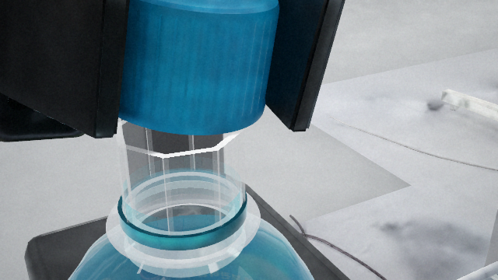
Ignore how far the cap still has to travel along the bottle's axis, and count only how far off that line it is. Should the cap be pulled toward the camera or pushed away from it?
pushed
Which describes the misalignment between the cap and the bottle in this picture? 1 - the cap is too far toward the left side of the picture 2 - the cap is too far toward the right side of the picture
2
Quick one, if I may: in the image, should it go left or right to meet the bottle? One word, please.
left
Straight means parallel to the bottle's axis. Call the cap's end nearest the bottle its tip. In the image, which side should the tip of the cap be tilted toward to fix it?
Right
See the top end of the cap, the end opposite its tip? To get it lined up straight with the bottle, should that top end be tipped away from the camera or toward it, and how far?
Away from the camera, 3 degrees.
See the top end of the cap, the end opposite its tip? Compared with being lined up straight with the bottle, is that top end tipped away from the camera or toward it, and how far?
Toward the camera, 3 degrees.
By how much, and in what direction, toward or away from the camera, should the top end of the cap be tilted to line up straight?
3° away from the camera
